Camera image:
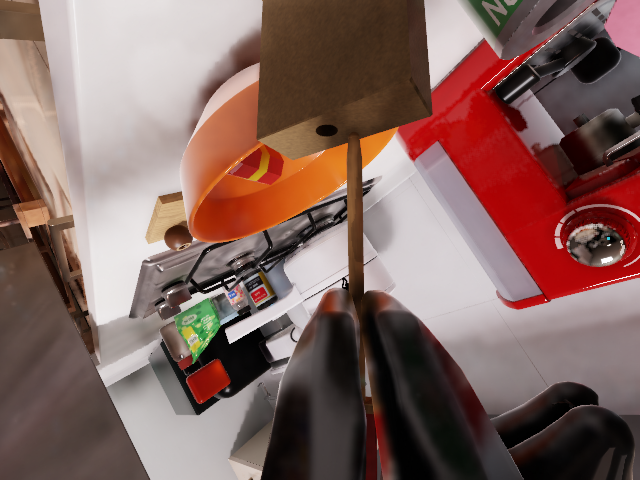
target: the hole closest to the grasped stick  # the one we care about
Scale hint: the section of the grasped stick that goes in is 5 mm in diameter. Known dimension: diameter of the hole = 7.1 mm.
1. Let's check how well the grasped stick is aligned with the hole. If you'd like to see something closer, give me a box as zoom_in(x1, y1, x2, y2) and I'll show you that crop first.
zoom_in(300, 80, 420, 200)
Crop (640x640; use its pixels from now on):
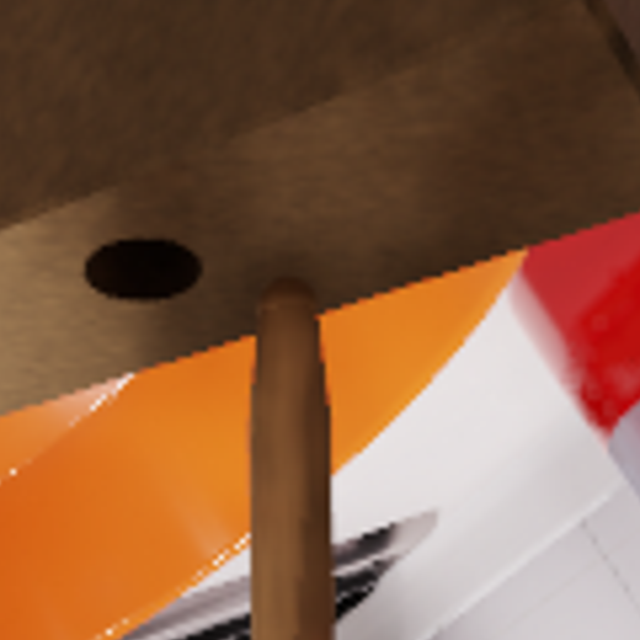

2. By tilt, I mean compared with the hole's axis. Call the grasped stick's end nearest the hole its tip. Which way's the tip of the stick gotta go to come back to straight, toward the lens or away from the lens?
Away

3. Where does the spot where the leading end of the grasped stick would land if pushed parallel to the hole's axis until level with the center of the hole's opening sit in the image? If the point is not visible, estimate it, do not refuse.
(286, 260)

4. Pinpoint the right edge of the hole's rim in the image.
(202, 268)

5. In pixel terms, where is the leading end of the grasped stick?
(287, 276)

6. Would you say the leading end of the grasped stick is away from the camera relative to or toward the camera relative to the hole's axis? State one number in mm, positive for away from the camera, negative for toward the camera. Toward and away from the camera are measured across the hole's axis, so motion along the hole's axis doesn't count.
-0.6

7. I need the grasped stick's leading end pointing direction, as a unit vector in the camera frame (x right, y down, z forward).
[-0.02, -1.00, -0.08]

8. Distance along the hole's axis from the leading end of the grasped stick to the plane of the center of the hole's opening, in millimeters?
1.1 mm

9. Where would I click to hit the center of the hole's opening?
(142, 270)
